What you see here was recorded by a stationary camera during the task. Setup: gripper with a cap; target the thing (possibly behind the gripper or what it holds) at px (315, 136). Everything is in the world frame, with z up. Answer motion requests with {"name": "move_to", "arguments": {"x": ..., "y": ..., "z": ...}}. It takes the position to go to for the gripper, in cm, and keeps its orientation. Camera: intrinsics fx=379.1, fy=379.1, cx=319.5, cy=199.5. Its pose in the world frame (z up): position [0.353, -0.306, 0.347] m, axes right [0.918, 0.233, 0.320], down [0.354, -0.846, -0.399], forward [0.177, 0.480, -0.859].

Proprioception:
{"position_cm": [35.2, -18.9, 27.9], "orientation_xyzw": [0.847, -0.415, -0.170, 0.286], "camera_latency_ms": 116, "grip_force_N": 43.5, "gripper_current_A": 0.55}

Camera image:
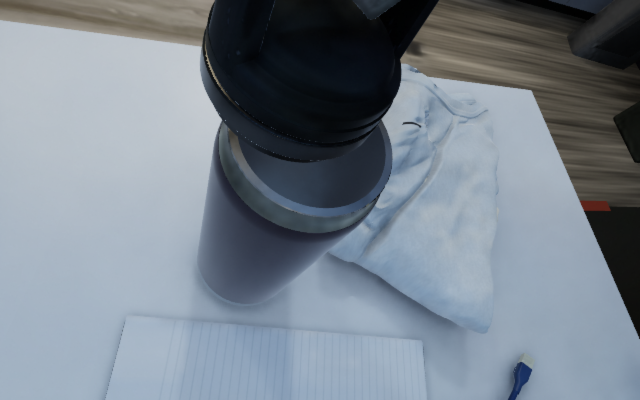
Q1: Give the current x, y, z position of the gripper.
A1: [35.2, -18.9, 27.9]
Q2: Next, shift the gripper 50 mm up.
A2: {"name": "move_to", "arguments": {"x": 35.2, "y": -18.9, "z": 32.9}}
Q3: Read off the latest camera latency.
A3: 116 ms
